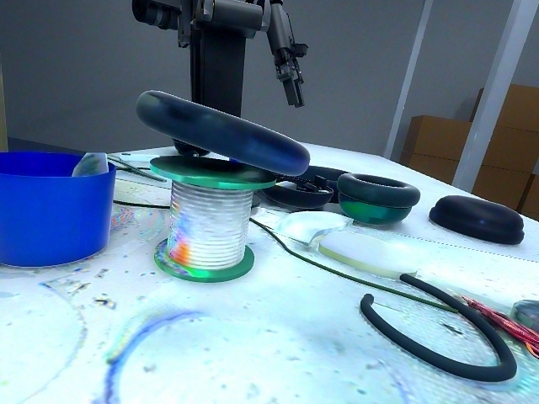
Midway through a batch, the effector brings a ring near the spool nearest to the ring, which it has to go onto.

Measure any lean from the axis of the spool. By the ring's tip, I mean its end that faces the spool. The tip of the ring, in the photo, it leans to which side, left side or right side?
left

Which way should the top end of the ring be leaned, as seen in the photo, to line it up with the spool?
Left

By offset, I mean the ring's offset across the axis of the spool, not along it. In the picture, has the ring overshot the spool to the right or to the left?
It has overshot to the right.

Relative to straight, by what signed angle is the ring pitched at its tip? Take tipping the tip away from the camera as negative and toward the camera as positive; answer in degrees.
+4.3°
